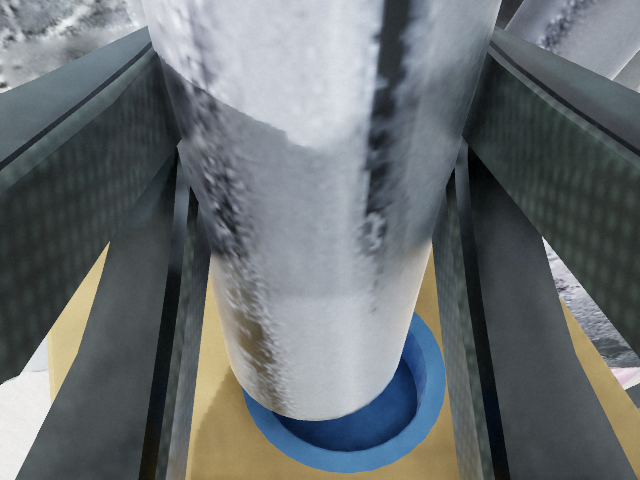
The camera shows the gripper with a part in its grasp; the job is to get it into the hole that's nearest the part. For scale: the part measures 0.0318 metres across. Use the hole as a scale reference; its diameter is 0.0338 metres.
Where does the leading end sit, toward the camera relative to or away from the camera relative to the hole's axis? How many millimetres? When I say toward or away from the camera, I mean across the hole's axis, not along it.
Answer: 1.0 mm toward
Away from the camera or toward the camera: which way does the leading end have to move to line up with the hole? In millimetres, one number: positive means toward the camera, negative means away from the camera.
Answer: -1.0
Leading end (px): (314, 336)
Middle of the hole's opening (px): (343, 367)
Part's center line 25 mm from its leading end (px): (315, 256)
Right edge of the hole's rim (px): (426, 373)
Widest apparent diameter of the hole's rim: 167 px
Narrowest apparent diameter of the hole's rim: 153 px
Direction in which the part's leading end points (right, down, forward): [-0.02, 0.61, 0.79]
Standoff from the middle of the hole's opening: 14.5 mm
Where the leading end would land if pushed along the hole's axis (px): (313, 370)
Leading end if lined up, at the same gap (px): (347, 333)
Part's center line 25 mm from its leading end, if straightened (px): (315, 256)
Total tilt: 0°
